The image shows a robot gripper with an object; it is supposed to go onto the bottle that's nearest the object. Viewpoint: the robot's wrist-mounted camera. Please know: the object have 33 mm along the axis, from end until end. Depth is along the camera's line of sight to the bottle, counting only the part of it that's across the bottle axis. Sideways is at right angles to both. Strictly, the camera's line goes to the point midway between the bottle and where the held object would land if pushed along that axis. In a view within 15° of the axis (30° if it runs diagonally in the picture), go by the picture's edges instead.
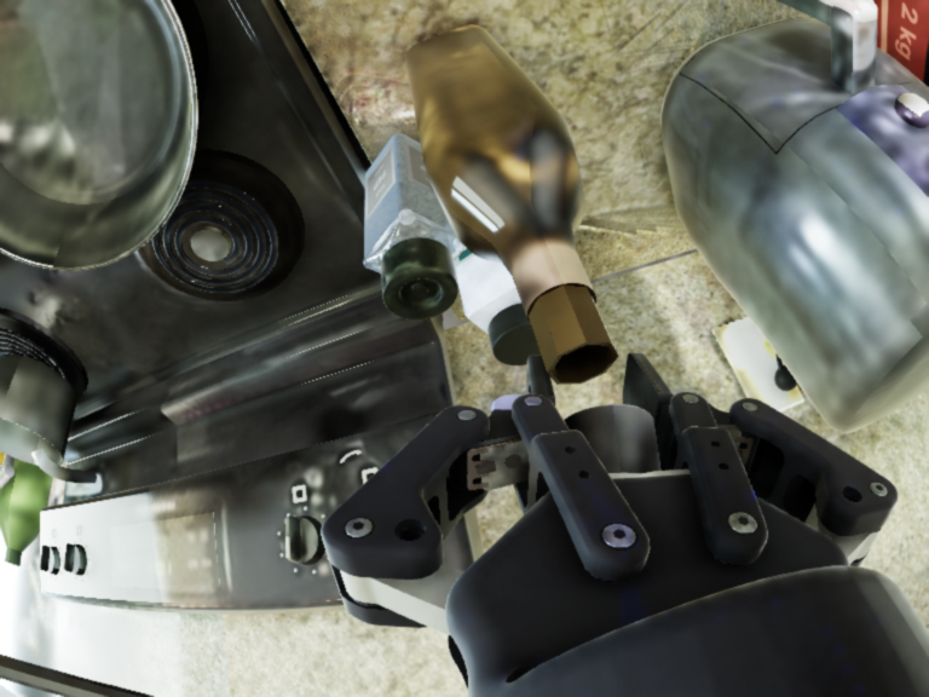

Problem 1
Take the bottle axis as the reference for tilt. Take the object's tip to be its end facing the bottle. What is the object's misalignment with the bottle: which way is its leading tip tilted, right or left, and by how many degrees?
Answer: Right, 11.8 degrees
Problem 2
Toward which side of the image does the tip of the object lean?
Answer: Right
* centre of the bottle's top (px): (583, 364)
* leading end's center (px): (604, 424)
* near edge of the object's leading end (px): (597, 403)
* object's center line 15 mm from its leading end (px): (609, 469)
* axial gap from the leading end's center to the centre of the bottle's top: 23.1 mm
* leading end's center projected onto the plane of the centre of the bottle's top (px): (583, 364)
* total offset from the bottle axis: 0.1 mm
